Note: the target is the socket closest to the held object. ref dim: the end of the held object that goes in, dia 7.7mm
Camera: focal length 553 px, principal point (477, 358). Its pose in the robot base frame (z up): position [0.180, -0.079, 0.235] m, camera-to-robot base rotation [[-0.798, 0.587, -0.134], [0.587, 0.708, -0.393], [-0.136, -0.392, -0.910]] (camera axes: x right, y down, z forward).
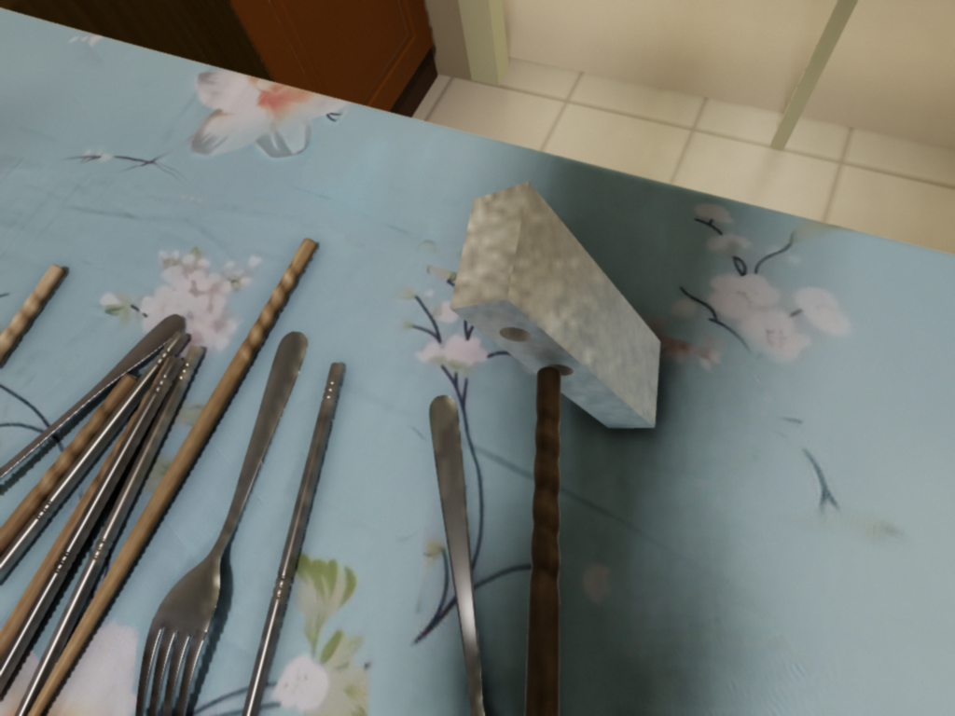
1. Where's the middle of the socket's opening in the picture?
(559, 370)
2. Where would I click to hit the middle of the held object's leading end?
(548, 372)
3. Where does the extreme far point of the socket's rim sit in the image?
(558, 375)
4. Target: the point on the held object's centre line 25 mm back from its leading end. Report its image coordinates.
(547, 442)
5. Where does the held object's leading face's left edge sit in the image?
(536, 371)
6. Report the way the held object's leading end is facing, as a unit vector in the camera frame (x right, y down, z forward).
[0.09, -0.82, 0.56]
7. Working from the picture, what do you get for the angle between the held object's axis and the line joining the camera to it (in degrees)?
57 degrees
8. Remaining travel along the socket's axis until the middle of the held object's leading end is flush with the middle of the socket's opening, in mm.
4 mm
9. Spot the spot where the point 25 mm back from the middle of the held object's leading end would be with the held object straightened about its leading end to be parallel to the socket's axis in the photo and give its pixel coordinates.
(538, 447)
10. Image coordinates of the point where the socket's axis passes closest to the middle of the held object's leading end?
(557, 380)
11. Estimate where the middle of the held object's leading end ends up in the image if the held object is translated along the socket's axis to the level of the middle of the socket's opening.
(550, 361)
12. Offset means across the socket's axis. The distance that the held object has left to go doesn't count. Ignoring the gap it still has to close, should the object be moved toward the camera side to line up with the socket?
No
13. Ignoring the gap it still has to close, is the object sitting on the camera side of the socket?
Yes
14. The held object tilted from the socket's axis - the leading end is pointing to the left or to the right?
Left
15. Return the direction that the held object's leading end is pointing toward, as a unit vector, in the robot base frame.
[-0.63, -0.75, -0.20]
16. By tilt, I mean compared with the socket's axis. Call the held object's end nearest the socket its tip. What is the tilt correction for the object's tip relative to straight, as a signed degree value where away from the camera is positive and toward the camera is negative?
-12°
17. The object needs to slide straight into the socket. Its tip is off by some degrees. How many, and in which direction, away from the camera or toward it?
12 degrees, away from the camera.
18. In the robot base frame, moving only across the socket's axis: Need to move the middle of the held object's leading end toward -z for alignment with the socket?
Yes
